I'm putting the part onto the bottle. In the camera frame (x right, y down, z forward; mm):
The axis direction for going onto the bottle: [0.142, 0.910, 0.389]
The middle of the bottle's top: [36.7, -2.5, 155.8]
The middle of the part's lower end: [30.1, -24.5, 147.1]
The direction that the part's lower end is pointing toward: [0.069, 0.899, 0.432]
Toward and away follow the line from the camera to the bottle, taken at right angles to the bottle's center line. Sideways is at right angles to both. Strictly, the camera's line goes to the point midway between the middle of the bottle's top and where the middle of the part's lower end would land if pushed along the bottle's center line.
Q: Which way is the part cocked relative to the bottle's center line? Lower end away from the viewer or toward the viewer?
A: Away
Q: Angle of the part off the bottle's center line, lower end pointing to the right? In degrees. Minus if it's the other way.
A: -5
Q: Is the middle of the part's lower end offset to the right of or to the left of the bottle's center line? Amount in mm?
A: 3.3 mm left
